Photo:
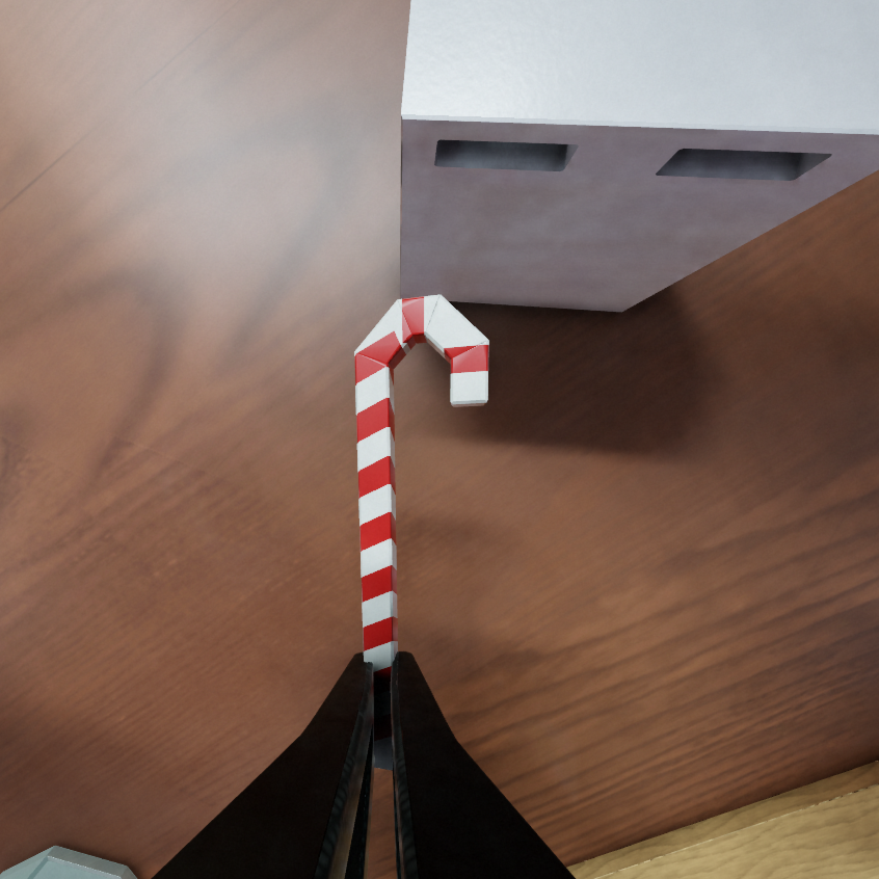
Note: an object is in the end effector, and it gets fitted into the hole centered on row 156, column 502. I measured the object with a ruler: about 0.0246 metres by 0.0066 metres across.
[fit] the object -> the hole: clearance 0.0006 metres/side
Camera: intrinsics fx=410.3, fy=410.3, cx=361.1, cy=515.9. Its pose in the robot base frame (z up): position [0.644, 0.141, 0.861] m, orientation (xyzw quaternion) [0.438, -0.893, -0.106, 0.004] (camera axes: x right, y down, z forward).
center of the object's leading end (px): (420, 302)

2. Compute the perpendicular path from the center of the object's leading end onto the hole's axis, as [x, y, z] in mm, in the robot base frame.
[-9.0, -9.5, -10.3]
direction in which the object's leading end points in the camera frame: [-0.03, -0.99, -0.16]

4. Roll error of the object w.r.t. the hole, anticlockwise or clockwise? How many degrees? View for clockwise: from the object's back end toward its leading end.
anticlockwise, 9 degrees

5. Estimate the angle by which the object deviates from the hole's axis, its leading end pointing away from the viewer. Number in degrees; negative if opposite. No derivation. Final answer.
1
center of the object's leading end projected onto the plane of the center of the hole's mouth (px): (440, 113)

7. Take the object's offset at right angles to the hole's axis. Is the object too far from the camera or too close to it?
Too close to the camera, by 11.5 mm.

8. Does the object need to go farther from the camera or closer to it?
Farther from the camera, by 11.5 mm.

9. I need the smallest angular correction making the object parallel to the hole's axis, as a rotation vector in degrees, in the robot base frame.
[-1, -1, -7]

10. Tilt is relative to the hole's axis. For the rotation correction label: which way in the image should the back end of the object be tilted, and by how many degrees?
Left, 7°

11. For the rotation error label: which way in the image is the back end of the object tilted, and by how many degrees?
Right, 7°
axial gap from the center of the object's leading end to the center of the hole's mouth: 30.1 mm

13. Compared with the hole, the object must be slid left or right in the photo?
Right

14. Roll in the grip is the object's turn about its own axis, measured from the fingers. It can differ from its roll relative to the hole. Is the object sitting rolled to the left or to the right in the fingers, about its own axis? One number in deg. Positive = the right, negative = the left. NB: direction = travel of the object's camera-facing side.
-9
